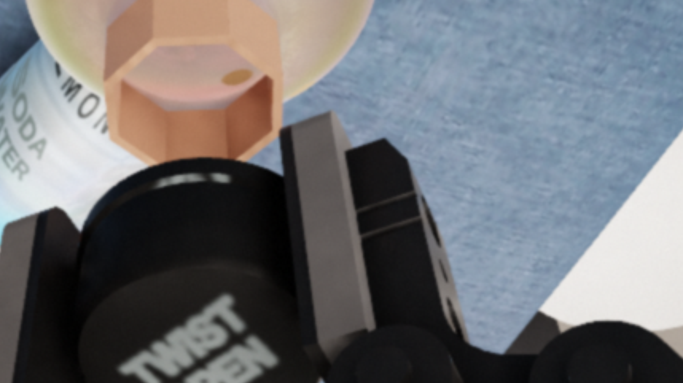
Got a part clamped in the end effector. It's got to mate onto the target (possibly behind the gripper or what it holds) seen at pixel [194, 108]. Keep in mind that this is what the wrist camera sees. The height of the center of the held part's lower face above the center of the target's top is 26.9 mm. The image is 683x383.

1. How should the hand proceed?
Tilt the part's back end 2° away from the viewer, pivoting on its leading end. Shift the part 0.28 cm toward the viewer. Then slide it straight on.
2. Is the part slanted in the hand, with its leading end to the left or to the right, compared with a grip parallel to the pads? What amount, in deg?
0°
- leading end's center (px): [205, 256]
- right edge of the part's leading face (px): [334, 254]
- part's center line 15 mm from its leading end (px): [205, 343]
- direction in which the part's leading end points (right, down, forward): [0.02, -0.61, 0.79]
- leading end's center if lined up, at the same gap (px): [197, 240]
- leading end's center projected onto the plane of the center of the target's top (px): [201, 122]
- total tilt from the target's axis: 3°
